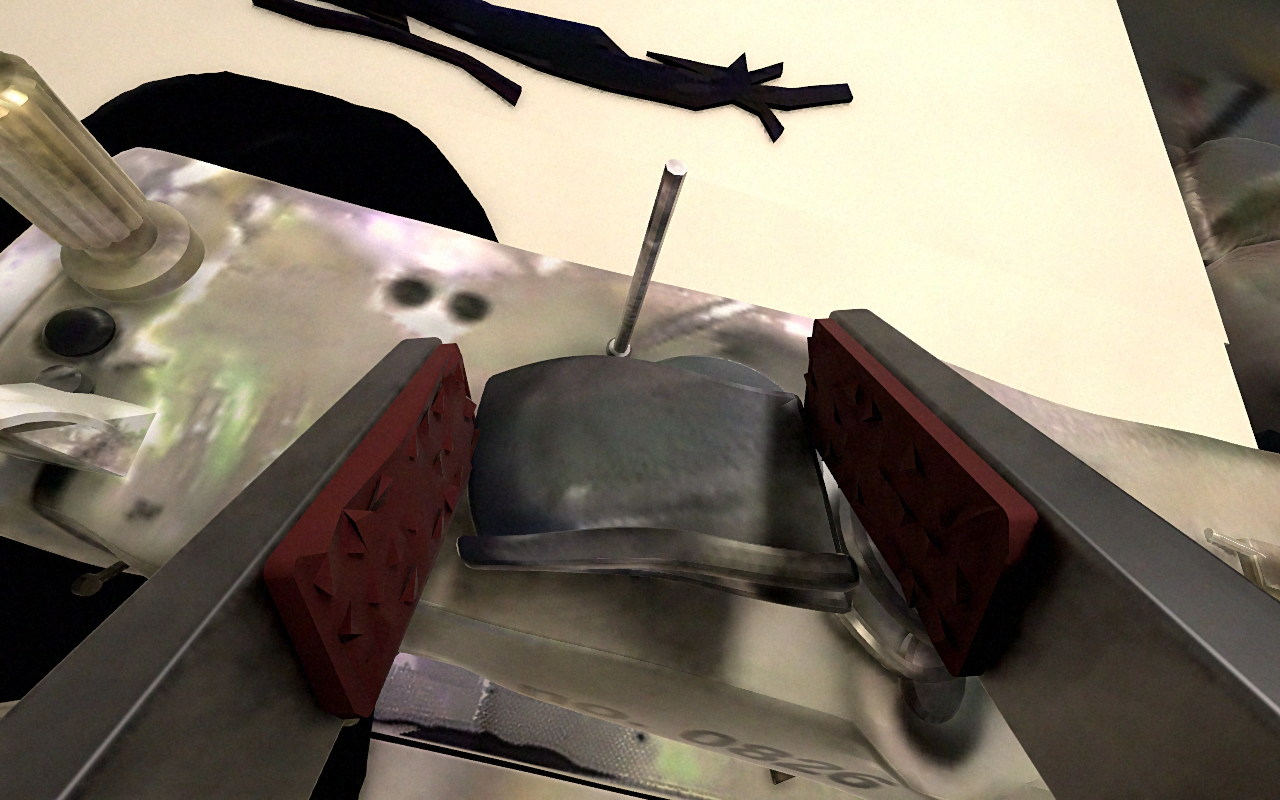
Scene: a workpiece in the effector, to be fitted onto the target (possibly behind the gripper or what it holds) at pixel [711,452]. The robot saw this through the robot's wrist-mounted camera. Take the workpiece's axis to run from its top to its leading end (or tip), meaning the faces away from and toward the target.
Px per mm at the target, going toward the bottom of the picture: 5.6
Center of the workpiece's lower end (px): (650, 465)

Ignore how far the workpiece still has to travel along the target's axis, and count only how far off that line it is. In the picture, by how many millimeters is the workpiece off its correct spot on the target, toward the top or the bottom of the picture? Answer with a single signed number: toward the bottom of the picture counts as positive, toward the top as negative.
+7.4 mm
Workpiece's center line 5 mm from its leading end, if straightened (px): (658, 453)
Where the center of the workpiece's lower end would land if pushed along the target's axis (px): (633, 491)
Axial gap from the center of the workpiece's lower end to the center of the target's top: 14.4 mm

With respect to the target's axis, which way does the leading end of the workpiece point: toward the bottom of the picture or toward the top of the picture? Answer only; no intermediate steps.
Down
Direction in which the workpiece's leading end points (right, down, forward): [0.03, 0.49, 0.87]
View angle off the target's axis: 26°
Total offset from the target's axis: 15.3 mm
